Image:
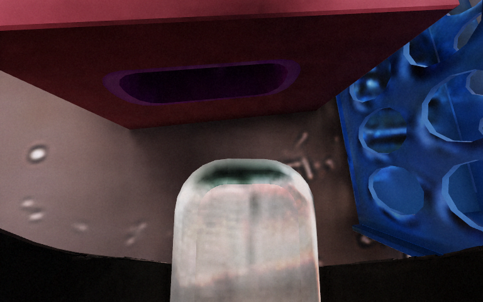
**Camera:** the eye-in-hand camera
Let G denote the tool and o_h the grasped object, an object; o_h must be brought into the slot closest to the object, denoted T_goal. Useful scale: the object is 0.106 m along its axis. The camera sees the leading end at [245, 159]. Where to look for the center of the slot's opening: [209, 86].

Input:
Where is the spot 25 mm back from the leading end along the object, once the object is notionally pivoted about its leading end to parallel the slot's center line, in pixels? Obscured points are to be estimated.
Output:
[253, 214]
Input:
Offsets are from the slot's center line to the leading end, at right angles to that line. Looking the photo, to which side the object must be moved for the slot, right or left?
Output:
Left
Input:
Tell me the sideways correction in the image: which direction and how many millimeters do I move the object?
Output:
Left, 11.7 mm
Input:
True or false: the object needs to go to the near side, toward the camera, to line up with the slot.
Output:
True
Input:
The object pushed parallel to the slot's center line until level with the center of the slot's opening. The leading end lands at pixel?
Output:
[238, 100]
